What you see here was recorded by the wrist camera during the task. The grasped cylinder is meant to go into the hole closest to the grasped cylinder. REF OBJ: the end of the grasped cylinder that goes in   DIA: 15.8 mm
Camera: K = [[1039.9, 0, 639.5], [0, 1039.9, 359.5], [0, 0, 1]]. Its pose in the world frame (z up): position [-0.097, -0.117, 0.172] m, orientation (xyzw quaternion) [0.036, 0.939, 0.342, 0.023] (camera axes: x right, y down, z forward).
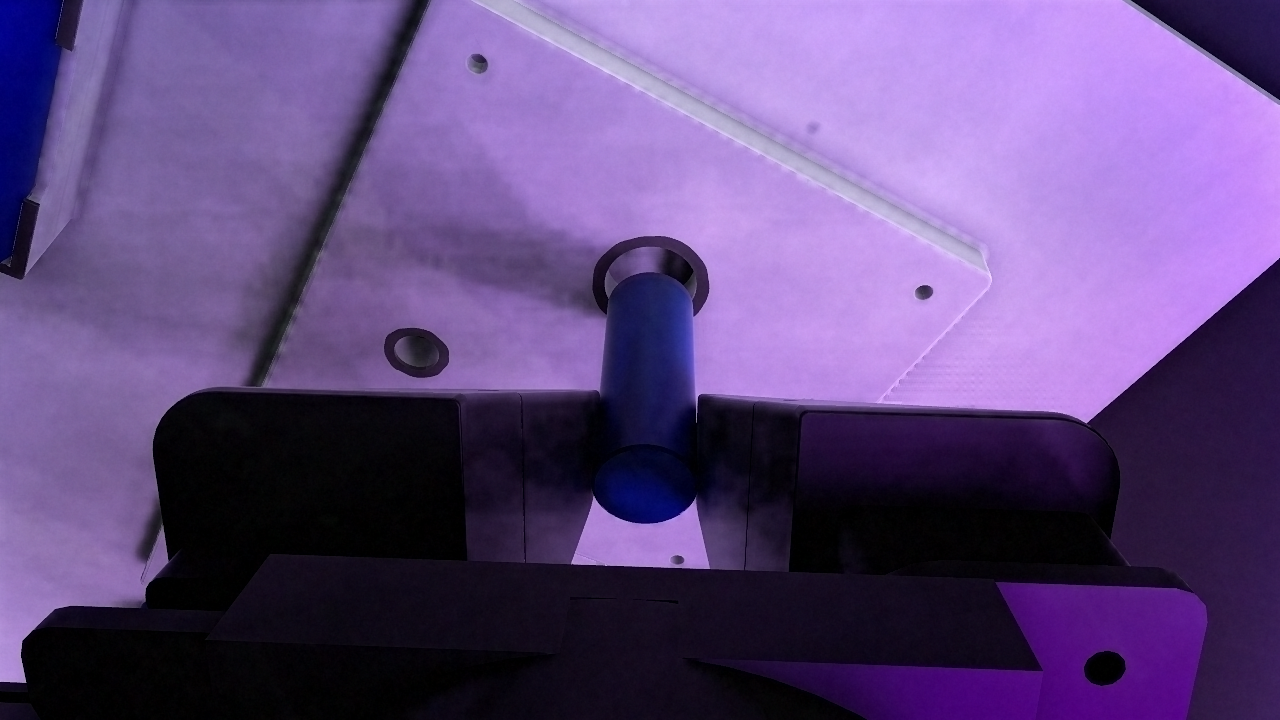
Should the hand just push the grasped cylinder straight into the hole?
Not yet. Swing the grasped cylinder's tail end 4.5 deg away from the camera, pivoting on its leading end. Move the grasped cylinder 2.8 mm toward the camera. Then guide it straight in.
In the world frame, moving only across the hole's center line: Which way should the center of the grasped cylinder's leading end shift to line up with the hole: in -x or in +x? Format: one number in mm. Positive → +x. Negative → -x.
-0.2
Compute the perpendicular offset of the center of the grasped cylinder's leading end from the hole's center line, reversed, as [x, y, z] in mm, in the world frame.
[-0.2, -2.8, 0.0]
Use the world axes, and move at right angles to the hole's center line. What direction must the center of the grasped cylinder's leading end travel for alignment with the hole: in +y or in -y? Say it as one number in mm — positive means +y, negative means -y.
-2.8
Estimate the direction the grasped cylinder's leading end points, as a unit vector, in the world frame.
[0.00, 0.08, -1.00]
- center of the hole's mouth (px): [650, 285]
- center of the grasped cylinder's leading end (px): [650, 307]
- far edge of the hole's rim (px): [649, 321]
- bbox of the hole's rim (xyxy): [604, 246, 696, 321]
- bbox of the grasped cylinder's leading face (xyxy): [608, 270, 692, 342]
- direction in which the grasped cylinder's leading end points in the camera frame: [0.02, -0.58, 0.81]
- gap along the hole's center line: 3.2 mm
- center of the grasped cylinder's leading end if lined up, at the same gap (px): [650, 295]
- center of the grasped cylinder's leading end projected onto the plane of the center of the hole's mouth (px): [650, 297]
